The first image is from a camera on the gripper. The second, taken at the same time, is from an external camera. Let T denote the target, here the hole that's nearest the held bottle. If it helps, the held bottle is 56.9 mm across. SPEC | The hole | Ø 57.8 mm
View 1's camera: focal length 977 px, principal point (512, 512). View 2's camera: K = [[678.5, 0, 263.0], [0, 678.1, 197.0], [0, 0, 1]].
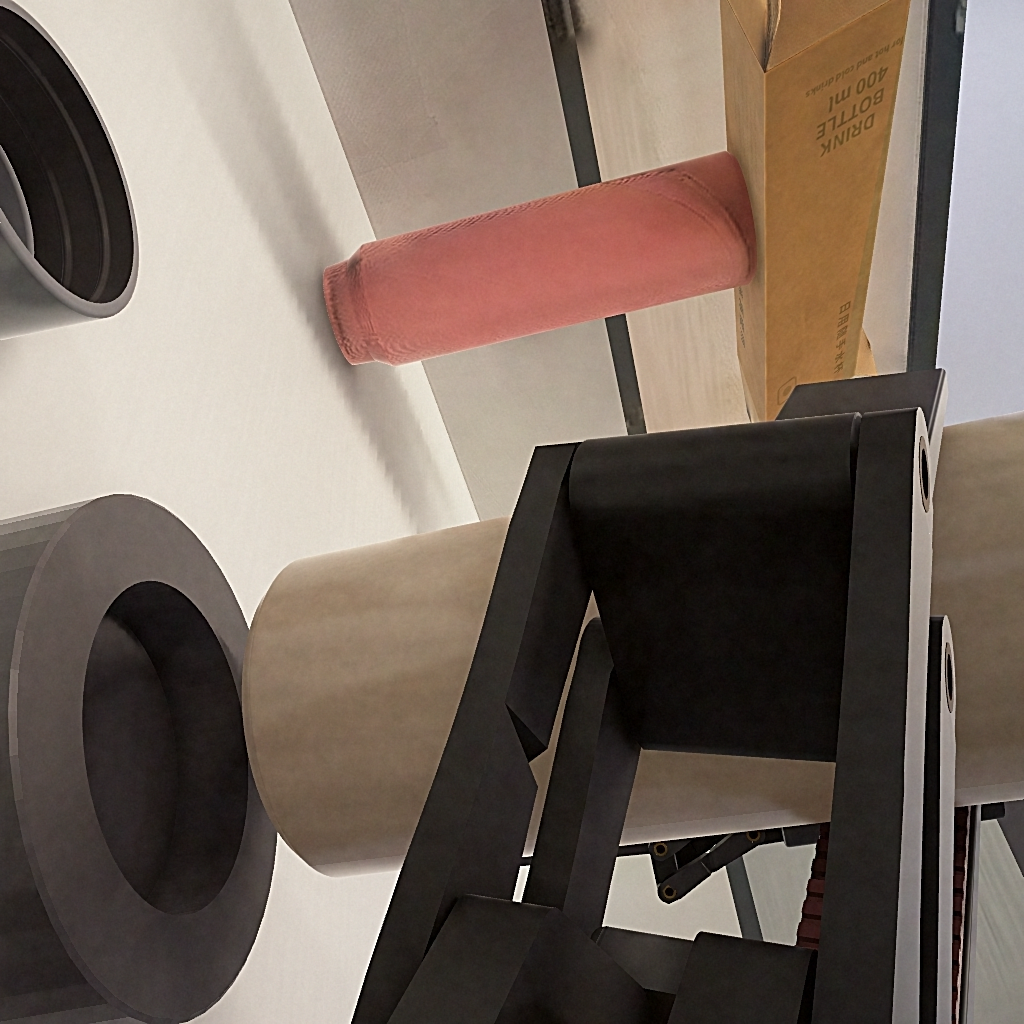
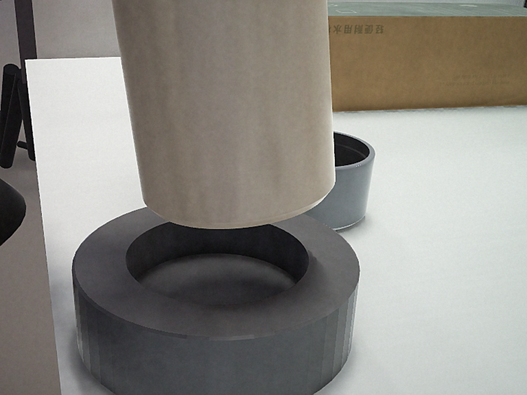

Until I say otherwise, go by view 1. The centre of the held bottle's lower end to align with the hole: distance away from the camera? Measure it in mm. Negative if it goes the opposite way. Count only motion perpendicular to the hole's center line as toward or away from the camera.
-7.8
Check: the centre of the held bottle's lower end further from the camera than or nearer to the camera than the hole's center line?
further
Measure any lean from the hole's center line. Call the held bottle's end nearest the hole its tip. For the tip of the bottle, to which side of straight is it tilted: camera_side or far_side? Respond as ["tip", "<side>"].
["tip", "far_side"]
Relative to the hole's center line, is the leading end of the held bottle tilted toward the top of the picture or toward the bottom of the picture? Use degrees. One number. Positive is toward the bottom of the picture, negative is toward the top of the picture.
-2
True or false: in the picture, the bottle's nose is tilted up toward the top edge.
True
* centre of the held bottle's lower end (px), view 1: (318, 713)
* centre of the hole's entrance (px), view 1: (177, 741)
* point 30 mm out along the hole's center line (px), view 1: (338, 709)
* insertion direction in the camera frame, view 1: [-0.97, 0.21, 0.11]
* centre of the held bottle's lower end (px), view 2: (240, 193)
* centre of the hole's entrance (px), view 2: (218, 254)
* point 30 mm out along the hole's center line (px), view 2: (219, 166)
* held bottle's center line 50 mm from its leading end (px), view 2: (222, 22)
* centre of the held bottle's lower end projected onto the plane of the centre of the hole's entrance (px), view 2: (237, 262)
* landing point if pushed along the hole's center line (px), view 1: (198, 737)
